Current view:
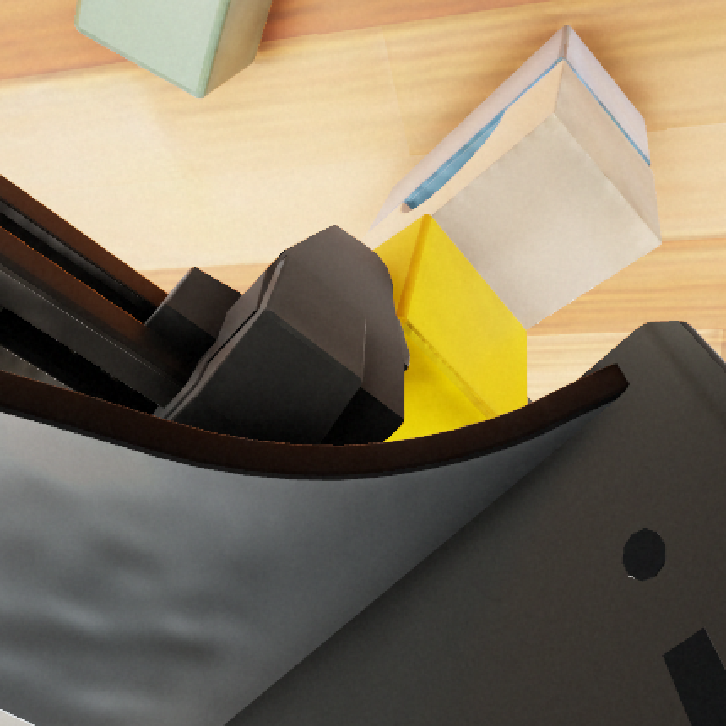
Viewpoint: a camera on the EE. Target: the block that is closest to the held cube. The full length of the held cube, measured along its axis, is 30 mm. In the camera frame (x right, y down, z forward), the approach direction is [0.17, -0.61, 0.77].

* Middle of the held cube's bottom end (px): [416, 312]
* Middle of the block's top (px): [476, 279]
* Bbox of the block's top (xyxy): [319, 112, 664, 397]
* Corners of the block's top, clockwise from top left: [319, 309], [553, 112], [664, 243], [422, 397]
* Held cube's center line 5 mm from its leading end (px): [412, 329]
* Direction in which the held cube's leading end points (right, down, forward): [0.07, -0.60, 0.80]
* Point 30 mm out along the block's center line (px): [447, 386]
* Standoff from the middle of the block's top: 12 mm
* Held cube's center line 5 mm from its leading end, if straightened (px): [410, 330]
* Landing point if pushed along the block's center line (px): [430, 275]
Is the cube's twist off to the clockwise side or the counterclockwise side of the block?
clockwise
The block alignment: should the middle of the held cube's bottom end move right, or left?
Right
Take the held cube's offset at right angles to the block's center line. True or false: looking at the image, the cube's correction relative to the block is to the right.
True
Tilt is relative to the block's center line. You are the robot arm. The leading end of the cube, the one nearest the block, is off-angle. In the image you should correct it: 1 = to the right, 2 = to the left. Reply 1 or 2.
1
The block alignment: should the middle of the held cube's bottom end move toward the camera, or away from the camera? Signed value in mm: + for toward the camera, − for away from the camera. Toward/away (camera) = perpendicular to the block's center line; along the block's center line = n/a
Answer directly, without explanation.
2
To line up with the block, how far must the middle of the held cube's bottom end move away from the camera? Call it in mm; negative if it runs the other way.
-2
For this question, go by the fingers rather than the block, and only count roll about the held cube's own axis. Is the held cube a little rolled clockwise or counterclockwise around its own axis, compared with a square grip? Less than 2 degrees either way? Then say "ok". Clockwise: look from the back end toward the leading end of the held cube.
Clockwise
